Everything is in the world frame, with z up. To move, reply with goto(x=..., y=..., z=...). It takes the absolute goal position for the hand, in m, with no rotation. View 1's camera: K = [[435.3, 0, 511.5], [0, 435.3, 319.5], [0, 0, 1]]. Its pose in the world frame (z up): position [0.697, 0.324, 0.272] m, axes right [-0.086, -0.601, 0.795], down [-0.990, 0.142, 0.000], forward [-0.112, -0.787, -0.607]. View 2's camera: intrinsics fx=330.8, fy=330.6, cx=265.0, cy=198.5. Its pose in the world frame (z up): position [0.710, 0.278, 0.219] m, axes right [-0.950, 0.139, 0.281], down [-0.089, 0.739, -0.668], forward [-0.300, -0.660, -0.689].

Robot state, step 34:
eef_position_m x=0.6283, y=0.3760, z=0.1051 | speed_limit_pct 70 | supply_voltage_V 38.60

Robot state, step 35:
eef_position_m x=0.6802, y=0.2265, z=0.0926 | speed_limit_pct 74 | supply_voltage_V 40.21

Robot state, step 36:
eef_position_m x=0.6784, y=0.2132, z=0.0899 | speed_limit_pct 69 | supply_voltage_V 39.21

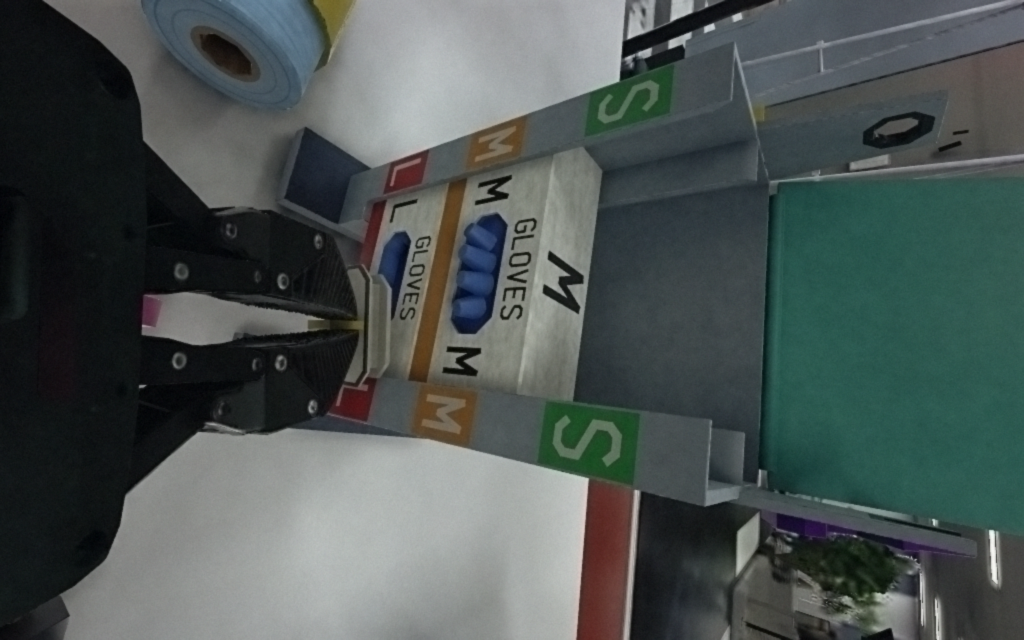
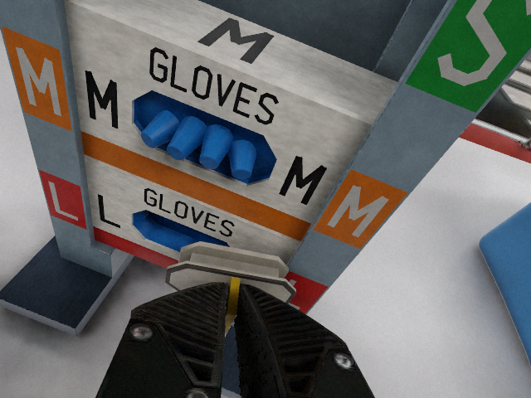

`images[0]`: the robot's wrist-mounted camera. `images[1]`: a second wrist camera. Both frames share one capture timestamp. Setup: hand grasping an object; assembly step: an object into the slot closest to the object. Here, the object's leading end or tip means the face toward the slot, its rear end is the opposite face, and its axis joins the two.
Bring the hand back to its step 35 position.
goto(x=0.6802, y=0.2265, z=0.0926)

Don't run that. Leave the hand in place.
goto(x=0.6784, y=0.2132, z=0.0899)

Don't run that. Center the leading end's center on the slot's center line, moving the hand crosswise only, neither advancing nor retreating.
goto(x=0.7050, y=0.2017, z=0.0749)
